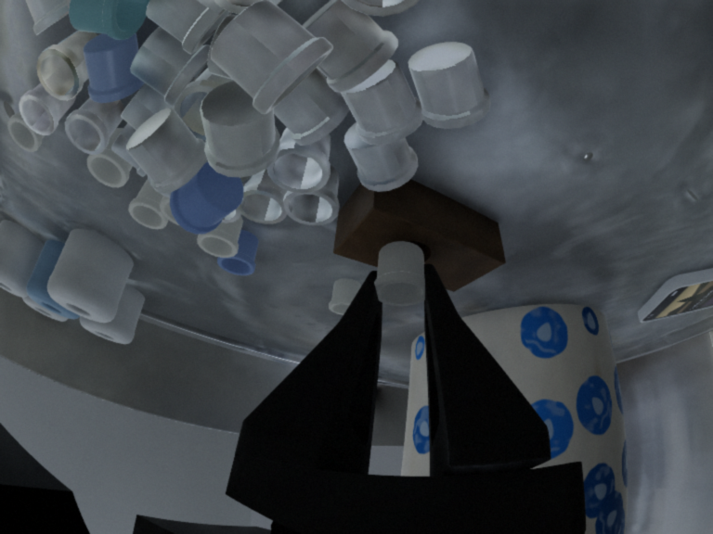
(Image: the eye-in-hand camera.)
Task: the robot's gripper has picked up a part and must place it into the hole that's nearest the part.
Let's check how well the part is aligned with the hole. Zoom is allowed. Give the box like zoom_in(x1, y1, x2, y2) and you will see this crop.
zoom_in(350, 200, 460, 310)
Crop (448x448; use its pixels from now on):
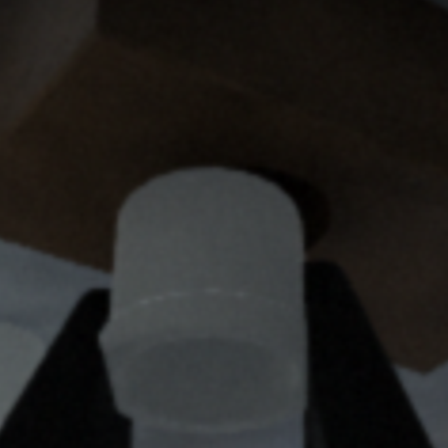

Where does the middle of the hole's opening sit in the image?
(236, 219)

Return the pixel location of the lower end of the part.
(209, 220)

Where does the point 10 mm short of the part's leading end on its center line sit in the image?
(209, 314)

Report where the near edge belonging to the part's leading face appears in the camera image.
(207, 163)

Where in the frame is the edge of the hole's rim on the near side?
(236, 165)

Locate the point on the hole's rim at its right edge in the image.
(332, 219)

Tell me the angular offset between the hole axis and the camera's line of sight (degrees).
58

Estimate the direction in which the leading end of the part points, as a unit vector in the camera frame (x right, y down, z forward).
[0.08, -0.84, 0.54]

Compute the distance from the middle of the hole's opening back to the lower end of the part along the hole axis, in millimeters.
2

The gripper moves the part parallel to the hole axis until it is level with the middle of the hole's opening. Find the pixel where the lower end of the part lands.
(209, 197)

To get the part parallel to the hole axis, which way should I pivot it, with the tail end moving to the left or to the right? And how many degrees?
0°

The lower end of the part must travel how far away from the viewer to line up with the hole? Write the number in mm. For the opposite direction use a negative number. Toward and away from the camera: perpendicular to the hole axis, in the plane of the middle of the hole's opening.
4

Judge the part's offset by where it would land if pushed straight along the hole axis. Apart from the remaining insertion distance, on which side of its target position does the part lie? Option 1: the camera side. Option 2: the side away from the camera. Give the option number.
1

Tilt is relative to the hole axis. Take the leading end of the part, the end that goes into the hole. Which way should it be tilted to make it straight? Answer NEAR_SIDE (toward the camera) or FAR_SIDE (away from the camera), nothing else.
NEAR_SIDE

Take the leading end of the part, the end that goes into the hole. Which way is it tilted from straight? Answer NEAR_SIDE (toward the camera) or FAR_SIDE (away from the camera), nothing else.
FAR_SIDE
